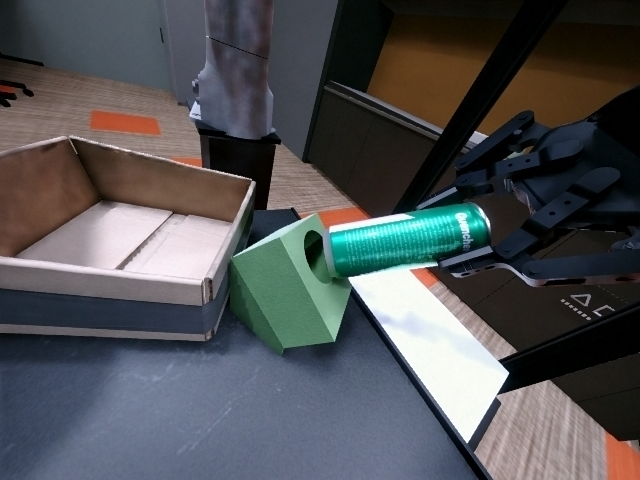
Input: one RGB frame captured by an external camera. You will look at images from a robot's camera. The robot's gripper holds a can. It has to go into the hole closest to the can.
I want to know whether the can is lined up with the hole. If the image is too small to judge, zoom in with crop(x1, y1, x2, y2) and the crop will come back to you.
crop(290, 150, 560, 420)
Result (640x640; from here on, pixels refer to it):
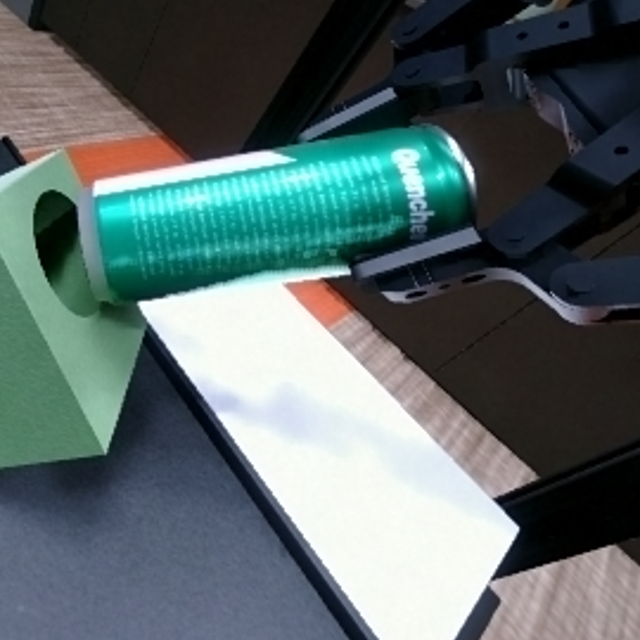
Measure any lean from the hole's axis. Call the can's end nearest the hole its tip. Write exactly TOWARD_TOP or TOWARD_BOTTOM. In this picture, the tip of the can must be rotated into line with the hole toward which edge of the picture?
TOWARD_BOTTOM
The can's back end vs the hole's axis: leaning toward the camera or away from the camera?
away
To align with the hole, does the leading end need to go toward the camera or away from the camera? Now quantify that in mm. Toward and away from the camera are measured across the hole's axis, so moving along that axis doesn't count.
Can't tell exactly from this view: probably between 3 mm toward and 7 mm away. I'd look again from closer, or from another side.
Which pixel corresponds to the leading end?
(88, 245)
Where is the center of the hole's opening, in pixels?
(71, 251)
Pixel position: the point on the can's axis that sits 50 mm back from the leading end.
(209, 226)
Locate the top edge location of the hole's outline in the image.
(50, 189)
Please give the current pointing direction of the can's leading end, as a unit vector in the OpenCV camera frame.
[-0.97, 0.16, 0.16]
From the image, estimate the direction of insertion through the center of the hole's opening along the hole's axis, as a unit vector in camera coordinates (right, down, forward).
[-0.85, 0.33, 0.42]
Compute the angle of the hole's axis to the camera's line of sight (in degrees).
63.5°
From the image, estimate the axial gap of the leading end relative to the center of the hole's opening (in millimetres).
9 mm
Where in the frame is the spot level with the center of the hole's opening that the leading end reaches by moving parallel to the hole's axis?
(71, 251)
